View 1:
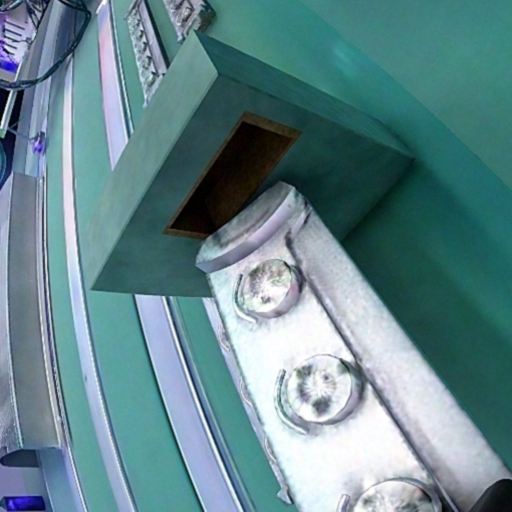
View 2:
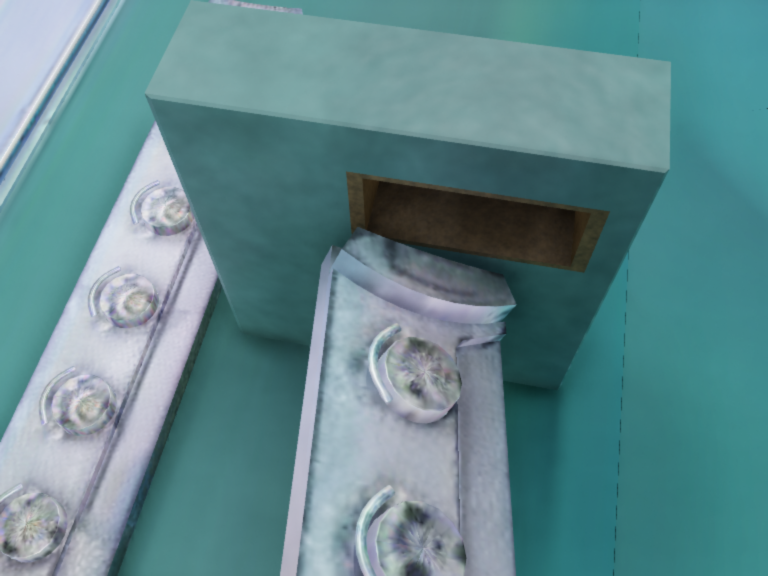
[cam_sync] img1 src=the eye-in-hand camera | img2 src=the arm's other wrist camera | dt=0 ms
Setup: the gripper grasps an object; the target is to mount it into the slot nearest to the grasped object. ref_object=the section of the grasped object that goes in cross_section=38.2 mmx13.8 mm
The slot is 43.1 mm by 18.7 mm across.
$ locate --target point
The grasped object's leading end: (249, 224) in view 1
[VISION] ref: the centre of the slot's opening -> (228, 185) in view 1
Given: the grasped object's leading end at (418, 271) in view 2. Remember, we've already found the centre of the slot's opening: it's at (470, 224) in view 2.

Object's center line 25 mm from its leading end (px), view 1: (277, 279)
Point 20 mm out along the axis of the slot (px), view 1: (252, 237)
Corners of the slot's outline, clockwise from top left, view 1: (242, 121), (293, 138), (218, 235), (169, 228)
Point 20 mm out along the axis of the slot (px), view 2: (455, 311)
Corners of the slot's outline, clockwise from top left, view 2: (362, 178), (591, 213), (570, 266), (365, 233)
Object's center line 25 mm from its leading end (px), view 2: (416, 371)
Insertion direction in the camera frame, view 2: [0.20, -0.85, 0.49]
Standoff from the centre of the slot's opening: 5.5 mm
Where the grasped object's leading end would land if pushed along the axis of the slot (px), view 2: (422, 249)
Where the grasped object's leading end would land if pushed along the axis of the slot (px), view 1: (243, 212)

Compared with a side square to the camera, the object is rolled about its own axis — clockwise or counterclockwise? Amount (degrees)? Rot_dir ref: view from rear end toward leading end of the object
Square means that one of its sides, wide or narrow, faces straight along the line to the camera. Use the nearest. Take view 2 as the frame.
24° clockwise

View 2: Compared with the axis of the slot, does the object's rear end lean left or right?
Right

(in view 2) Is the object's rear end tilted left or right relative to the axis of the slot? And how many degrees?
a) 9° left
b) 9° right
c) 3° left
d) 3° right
b

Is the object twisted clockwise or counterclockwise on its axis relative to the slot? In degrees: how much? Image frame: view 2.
23° clockwise

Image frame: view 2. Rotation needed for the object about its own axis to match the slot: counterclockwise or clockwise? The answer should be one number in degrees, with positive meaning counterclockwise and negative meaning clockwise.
+23

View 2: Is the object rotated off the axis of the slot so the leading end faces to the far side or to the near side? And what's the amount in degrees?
10° to the far side

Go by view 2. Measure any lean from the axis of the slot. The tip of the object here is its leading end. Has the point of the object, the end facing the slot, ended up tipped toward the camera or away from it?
Away from it

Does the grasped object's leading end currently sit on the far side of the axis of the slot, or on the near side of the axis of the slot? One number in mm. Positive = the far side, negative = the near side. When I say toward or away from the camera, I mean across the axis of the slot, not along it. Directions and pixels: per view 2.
+12.2

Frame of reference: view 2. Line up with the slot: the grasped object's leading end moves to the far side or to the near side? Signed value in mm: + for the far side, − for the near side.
-12.2
